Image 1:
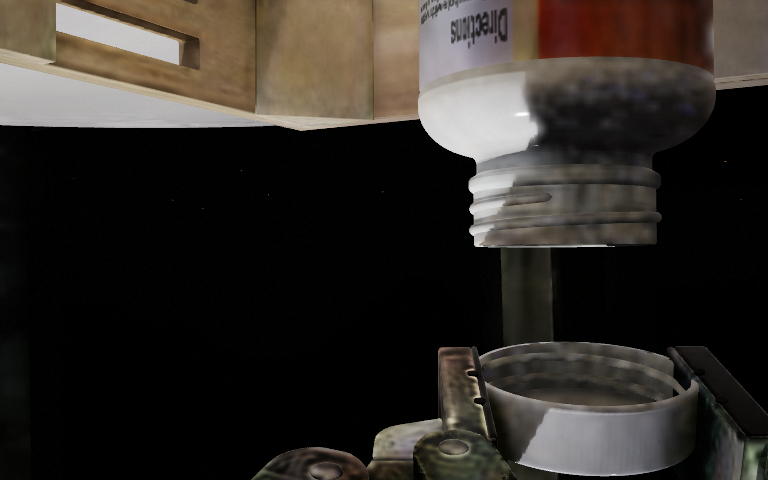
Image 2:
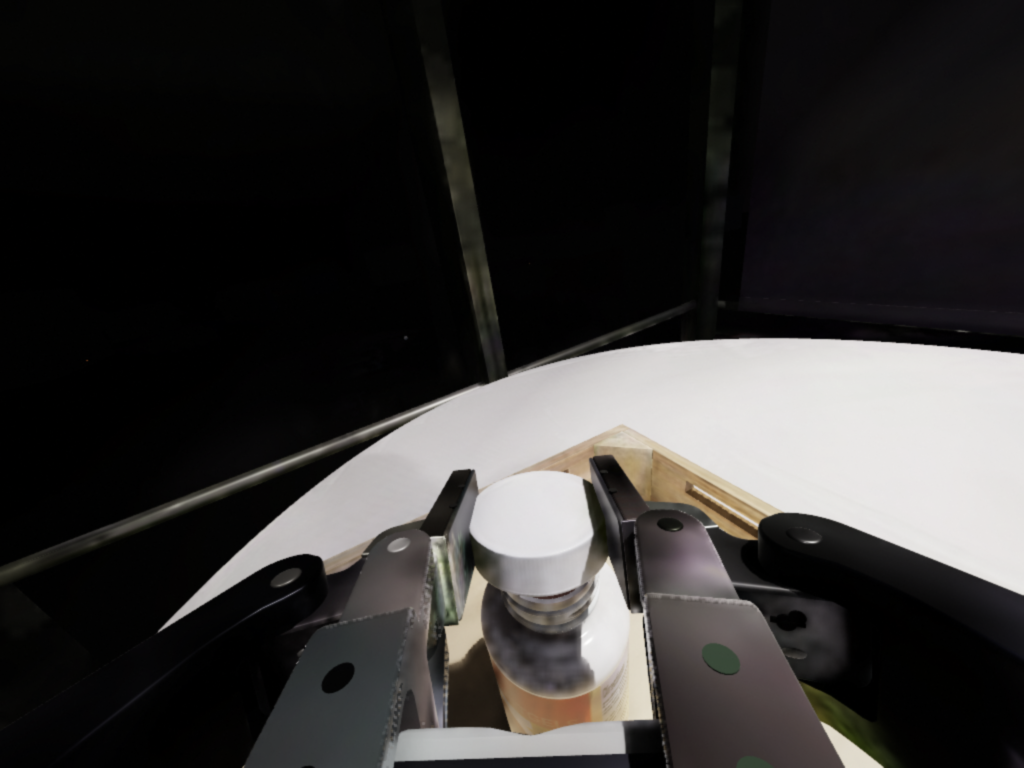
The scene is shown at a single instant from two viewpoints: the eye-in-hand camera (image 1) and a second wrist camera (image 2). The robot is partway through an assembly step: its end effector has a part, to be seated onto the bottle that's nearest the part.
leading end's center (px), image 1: (581, 370)
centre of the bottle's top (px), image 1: (563, 245)
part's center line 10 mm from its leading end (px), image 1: (580, 423)
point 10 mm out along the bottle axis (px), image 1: (564, 297)
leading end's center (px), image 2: (539, 539)
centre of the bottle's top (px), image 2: (545, 555)
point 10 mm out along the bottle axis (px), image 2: (543, 534)
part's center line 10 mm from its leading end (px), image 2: (535, 509)
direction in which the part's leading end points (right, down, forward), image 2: [0.13, 0.96, 0.24]
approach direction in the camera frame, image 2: [0.14, 0.90, 0.41]
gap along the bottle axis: 22.7 mm
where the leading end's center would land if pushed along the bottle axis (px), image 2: (547, 590)
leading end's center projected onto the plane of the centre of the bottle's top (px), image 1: (579, 244)
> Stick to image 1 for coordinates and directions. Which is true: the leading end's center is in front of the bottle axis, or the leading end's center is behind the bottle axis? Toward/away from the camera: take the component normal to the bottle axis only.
in front
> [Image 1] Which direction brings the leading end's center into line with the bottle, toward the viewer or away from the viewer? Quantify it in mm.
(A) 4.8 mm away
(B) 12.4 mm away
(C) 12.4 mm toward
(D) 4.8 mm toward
B
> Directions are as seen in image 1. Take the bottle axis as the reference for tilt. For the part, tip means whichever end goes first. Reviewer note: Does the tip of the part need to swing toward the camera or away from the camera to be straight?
The tip needs to swing 9.9° away from the camera.
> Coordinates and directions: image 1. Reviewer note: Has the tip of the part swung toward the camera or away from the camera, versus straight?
The tip has swung 9.9° toward the camera.
